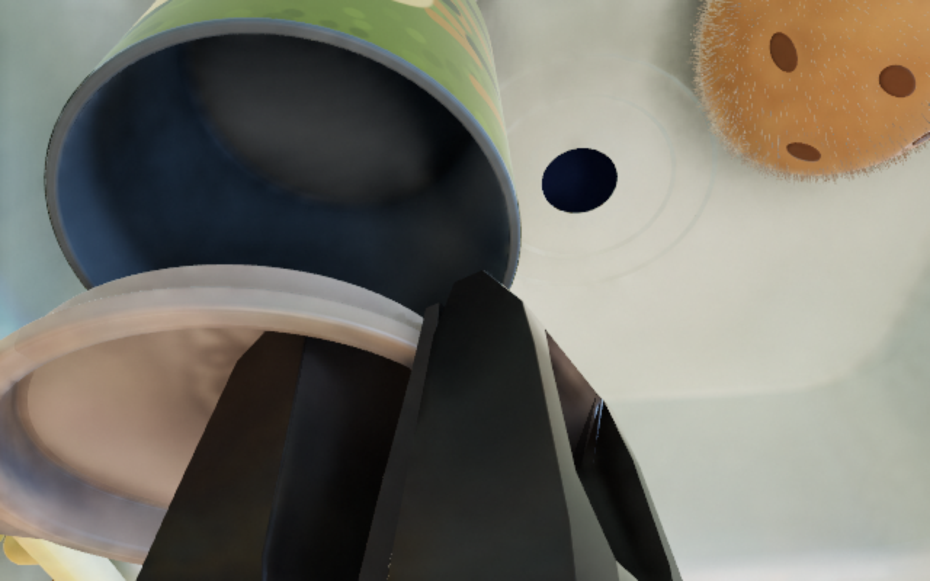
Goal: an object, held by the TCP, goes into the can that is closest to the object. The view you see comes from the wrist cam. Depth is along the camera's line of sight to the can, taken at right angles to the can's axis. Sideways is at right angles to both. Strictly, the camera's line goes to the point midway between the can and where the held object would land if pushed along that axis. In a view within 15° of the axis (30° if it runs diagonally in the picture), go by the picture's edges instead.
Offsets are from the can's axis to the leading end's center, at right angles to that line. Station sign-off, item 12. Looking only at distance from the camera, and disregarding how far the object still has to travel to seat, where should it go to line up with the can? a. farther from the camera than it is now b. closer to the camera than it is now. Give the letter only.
b
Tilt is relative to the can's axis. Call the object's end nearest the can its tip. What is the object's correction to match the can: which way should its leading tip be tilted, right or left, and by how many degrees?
Right, 5 degrees
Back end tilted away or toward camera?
away
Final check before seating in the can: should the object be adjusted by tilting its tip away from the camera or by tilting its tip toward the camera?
It should be adjusted by tilting its tip 4° away from the camera.
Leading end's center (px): x=256, y=414
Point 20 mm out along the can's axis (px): x=267, y=357
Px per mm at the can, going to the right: 7.5
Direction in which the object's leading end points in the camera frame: [-0.10, -0.73, 0.68]
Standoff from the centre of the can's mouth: 16 mm
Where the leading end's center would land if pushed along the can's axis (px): x=277, y=329
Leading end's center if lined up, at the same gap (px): x=273, y=334
